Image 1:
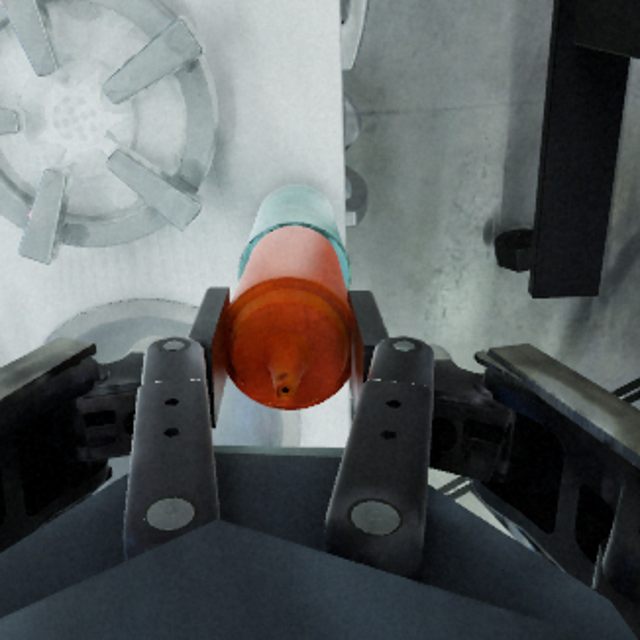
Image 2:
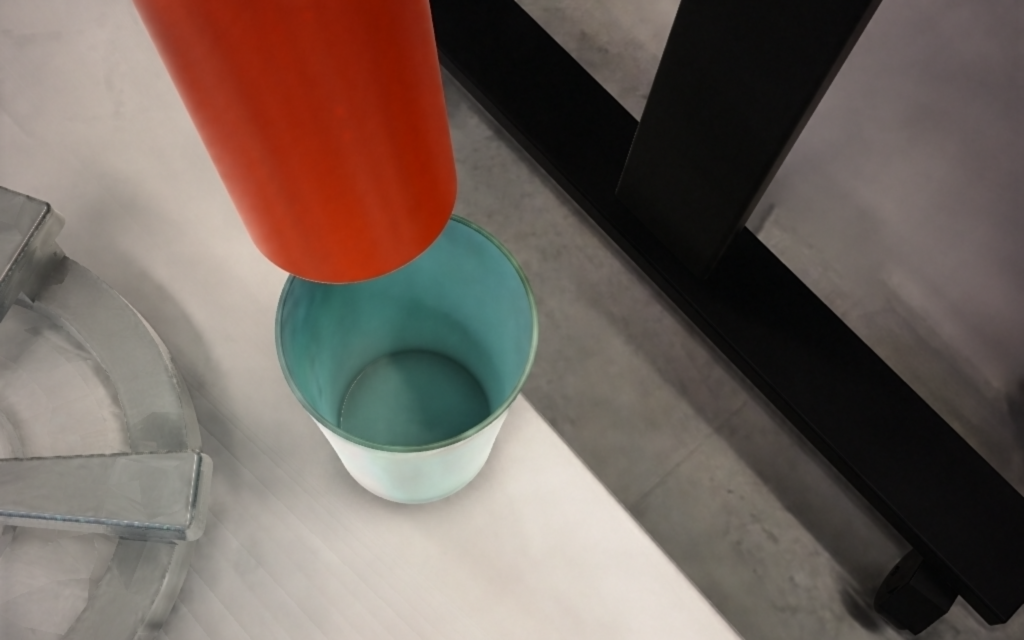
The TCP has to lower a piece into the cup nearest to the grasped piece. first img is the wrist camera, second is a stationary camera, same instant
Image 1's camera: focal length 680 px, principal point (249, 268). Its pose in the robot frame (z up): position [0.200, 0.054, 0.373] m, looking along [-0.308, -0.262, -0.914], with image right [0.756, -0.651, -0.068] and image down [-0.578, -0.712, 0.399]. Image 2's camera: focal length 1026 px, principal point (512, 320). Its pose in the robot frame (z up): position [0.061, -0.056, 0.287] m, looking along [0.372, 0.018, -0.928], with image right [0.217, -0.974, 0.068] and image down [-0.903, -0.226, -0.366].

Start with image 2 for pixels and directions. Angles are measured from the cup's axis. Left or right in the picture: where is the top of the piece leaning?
Left

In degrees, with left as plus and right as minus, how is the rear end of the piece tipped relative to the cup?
+6°

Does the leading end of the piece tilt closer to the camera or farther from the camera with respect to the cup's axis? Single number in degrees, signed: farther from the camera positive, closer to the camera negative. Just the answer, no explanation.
-9

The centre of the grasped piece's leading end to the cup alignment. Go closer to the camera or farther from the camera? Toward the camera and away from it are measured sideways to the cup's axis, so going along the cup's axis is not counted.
closer

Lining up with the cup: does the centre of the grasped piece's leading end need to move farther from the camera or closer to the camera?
closer
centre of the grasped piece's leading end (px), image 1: (293, 270)
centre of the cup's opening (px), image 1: (294, 276)
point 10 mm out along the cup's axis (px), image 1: (294, 286)
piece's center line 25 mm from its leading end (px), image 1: (292, 287)
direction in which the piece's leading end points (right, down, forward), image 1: [0.08, -0.22, 0.97]
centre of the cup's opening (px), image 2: (407, 323)
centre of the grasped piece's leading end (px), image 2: (351, 195)
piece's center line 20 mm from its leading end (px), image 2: (324, 110)
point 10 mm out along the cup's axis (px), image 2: (406, 301)
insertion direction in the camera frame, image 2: [-0.07, 0.37, 0.93]
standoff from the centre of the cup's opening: 26.7 mm
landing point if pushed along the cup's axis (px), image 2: (362, 265)
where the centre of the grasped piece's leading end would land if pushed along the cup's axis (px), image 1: (294, 244)

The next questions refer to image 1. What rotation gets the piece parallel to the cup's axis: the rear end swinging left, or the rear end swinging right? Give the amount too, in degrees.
1 degree right

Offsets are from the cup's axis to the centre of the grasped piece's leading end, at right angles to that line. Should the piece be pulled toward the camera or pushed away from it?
pushed

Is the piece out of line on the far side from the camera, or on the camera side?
On the camera side, 14.1 mm.
